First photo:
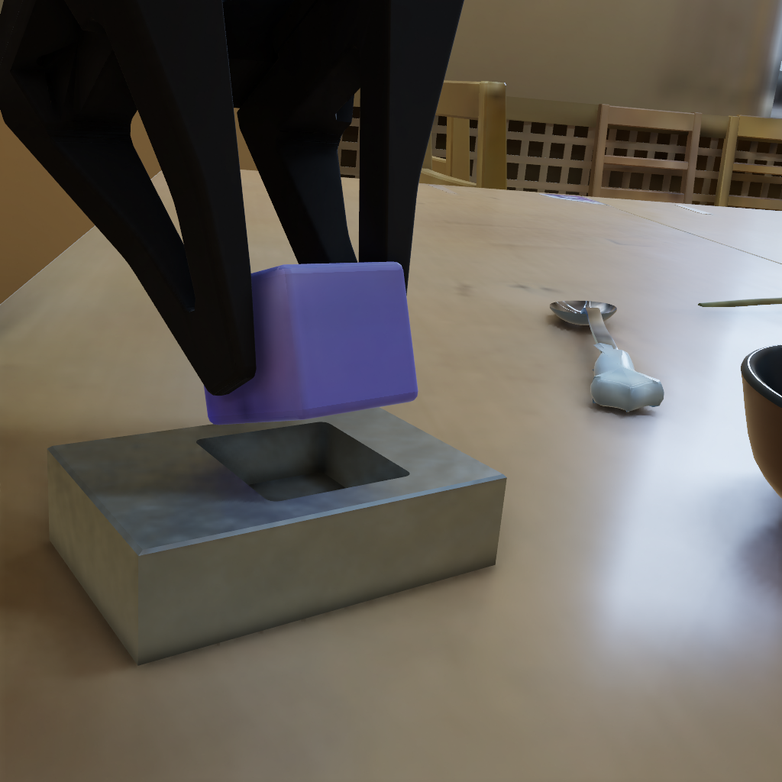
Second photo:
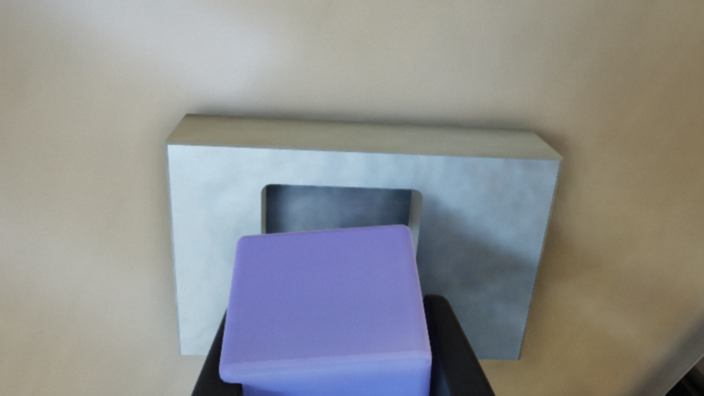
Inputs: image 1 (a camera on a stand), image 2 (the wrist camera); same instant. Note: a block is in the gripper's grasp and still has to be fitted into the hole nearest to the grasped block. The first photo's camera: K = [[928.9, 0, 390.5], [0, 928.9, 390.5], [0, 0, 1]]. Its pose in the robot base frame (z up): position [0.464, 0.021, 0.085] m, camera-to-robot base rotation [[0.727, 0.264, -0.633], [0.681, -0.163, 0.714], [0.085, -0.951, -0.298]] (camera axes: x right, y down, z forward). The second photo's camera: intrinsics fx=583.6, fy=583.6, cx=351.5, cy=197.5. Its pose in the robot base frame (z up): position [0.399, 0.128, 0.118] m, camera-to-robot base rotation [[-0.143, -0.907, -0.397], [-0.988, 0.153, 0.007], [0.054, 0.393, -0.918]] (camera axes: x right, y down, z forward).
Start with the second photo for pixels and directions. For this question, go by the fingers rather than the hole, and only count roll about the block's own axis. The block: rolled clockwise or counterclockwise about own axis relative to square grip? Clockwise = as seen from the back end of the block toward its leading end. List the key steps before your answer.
Across its leading end, its midline runs from (251, 289) to (408, 278)
Square in the fingers, that would run from (250, 282) to (408, 284)
So it's rolled about 8° counterclockwise
Final answer: counterclockwise
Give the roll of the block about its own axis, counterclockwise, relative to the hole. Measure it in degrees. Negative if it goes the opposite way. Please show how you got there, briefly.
Across its leading end, its midline runs from (251, 289) to (408, 278)
Matched to the hole, that would run from (250, 282) to (408, 285)
So it's rolled about 8° counterclockwise
Final answer: 8
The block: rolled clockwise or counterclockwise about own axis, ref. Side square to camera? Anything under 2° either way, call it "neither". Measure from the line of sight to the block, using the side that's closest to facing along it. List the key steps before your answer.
Across its leading end, its midline runs from (251, 289) to (408, 278)
Square to the camera, that would run from (250, 286) to (408, 281)
So it's rolled about 4° counterclockwise
Final answer: counterclockwise
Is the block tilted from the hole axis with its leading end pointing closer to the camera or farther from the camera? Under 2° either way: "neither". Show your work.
If it were straight, the block would be seen about 32° from end-on
It's seen about 51° from end-on
Its back end leans 51 - 32 = 19° farther from the camera, so its leading end points closer to the camera
Final answer: closer
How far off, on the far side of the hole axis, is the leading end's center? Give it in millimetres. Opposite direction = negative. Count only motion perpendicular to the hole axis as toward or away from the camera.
-0.6
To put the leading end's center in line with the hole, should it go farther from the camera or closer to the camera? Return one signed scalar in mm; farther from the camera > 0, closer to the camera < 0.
0.6
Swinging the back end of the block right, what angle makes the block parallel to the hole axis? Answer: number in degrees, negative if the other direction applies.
1
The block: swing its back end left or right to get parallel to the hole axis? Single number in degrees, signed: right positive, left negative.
1
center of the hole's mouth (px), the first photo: (301, 457)
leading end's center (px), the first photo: (313, 413)
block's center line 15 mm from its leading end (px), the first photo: (303, 334)
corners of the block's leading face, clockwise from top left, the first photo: (205, 426), (323, 407), (422, 400), (301, 420)
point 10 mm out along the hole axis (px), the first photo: (304, 407)
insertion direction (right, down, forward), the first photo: [-0.09, 0.95, 0.30]
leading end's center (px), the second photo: (330, 283)
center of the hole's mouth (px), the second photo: (338, 262)
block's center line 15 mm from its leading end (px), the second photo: (331, 357)
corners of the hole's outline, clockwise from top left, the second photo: (261, 183), (424, 189), (407, 331), (260, 328)
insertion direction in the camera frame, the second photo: [-0.05, -0.39, 0.92]
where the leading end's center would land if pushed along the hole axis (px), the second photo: (329, 260)
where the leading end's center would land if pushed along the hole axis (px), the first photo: (310, 456)
